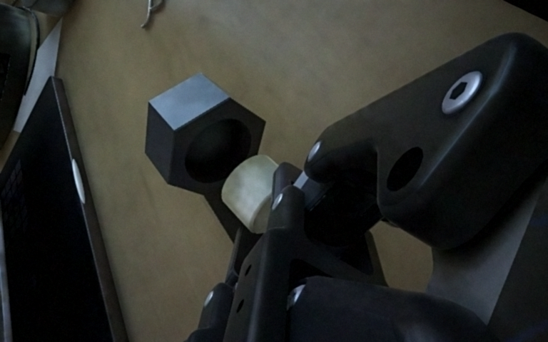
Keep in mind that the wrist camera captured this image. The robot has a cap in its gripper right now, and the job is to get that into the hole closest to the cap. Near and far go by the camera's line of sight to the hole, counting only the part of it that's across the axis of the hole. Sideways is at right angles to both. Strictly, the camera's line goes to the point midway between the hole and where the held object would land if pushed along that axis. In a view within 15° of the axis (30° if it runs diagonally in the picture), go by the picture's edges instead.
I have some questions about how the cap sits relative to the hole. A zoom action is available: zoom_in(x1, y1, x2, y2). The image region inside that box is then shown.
zoom_in(150, 80, 310, 240)
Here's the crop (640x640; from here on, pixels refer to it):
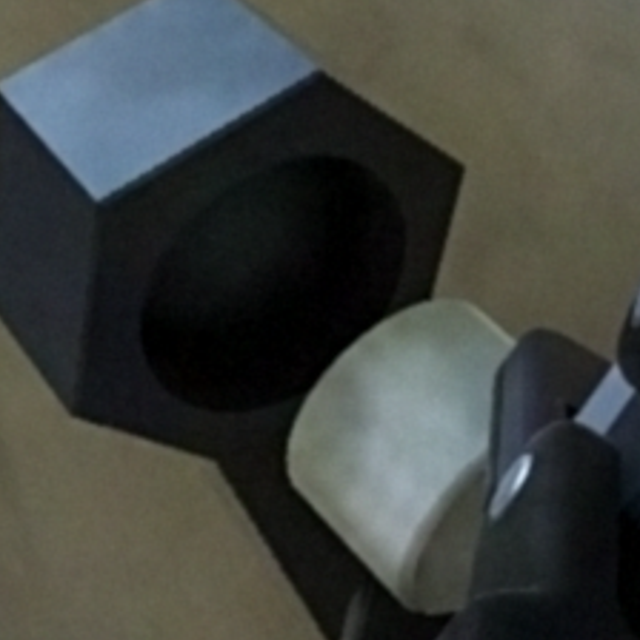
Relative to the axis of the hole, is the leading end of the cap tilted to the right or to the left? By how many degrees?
1° left
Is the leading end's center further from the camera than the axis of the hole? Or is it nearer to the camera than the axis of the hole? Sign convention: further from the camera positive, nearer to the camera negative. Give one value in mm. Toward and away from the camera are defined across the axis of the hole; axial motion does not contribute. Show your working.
Leading end at (392, 402), hole at (279, 289)
Gap along the axis ≈ 9.9 mm
Pushed straight in, it lands at (341, 350)
Its miss has a component of 86.6 px further from the camera
Scale that way ≈ 6.68 px/mm
Offset = 86.6 / 6.68 = 13.0 mm
Answer: 13.0
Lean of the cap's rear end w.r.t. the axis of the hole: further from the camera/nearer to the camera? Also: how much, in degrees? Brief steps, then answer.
If it were straight, the cap would be seen about 52° from end-on
It's seen about 59° from end-on
Its rear end leans 59 - 52 = 7° further from the camera, so its leading end points nearer to the camera
Answer: 7° further
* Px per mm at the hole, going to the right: 10.1
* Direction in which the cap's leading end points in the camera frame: [-0.64, -0.59, 0.48]
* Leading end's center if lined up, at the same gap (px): (332, 343)
